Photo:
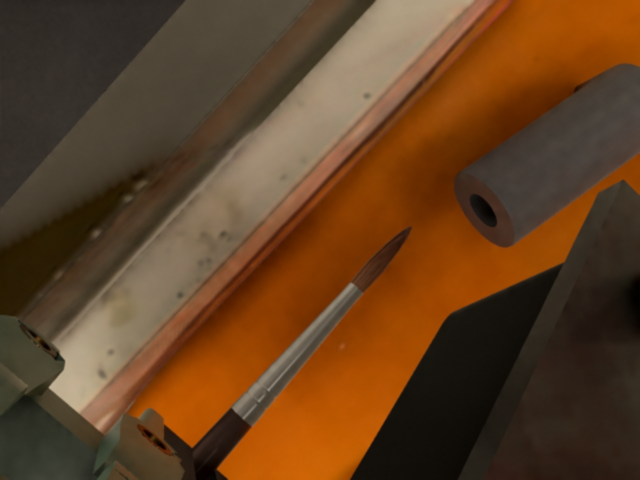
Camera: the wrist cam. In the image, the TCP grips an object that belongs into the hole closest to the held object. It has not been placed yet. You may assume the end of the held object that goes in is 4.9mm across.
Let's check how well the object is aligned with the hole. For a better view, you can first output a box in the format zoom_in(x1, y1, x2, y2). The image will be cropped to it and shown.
zoom_in(290, 80, 550, 340)
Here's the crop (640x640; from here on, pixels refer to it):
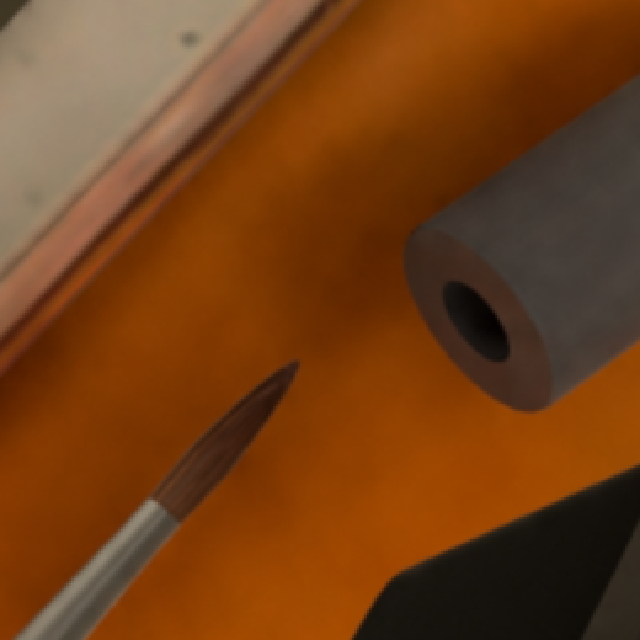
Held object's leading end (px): (298, 361)
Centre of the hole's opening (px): (475, 321)
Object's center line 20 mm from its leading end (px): (152, 524)
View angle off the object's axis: 74°
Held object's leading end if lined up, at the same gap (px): (339, 417)
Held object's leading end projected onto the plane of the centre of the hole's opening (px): (434, 267)
